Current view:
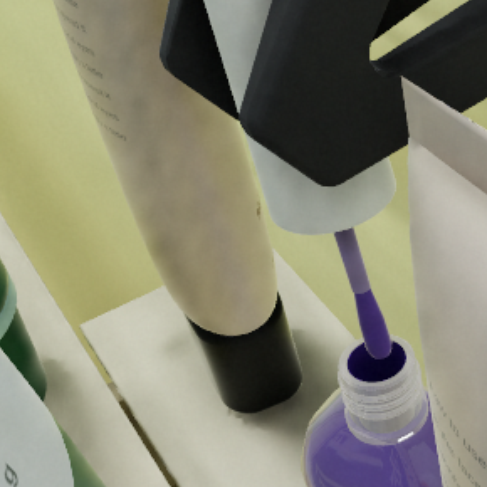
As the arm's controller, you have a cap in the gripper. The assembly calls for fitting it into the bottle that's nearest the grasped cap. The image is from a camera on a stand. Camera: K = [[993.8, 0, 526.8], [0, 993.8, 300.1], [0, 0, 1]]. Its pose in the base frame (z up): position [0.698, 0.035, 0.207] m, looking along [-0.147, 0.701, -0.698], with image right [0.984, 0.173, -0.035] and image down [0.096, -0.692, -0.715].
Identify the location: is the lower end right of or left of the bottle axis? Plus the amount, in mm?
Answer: right, 1.0 mm
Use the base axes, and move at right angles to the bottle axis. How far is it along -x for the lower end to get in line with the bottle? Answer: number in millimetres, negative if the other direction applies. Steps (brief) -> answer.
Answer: Move right ≈ -1.0 mm, along [0.91, 0.41, 0.00]
Move farther from the camera ≈ 2.7 mm, along [-0.41, 0.91, 0.00]
x: -1.0 × 0.91 + 2.7 × -0.41 = -2.0 mm
Final answer: 2.0
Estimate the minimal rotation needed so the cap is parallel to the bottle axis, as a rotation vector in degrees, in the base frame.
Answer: [5, 7, 0]
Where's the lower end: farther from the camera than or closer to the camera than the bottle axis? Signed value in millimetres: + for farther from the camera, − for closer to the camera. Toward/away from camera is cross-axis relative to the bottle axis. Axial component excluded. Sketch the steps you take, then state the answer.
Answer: Lower end at [381, 353], bottle at [376, 359]
Gap along the axis ≈ 4.0 mm
Pushed straight in, it lands at [385, 370]
Its miss has a component of 12.5 px closer to the camera
Scale that way ≈ 4.7 px/mm
Offset = 12.5 / 4.7 = 2.7 mm
Final answer: -2.7
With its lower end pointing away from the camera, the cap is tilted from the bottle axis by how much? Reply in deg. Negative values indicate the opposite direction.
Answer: -8
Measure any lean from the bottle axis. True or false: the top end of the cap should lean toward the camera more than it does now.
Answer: True
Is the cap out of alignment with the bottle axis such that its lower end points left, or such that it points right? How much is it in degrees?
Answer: right, 4 degrees
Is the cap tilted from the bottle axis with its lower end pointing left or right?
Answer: right
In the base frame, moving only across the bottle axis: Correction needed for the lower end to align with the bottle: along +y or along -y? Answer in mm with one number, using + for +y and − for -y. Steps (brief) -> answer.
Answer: Move right ≈ -1.0 mm, along [0.91, 0.41, 0.00]
Move farther from the camera ≈ 2.7 mm, along [-0.41, 0.91, 0.00]
y: -1.0 × 0.41 + 2.7 × 0.91 = 2.0 mm
Final answer: 2.0
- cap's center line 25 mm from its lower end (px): [339, 215]
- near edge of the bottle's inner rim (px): [380, 380]
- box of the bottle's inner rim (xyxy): [347, 338, 405, 381]
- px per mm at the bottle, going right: 6.5
